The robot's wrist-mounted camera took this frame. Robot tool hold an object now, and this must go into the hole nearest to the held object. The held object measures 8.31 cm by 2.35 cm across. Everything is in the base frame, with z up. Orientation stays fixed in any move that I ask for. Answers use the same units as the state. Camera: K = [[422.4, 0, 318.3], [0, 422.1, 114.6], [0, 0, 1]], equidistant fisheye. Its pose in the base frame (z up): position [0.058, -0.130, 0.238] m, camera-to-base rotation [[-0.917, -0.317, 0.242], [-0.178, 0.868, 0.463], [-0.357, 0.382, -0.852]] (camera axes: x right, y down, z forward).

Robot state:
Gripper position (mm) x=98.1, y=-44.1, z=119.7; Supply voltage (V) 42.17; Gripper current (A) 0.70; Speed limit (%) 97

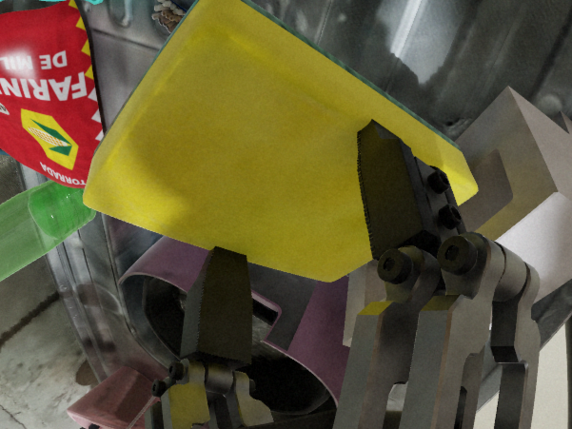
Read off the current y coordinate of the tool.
-44.1 mm
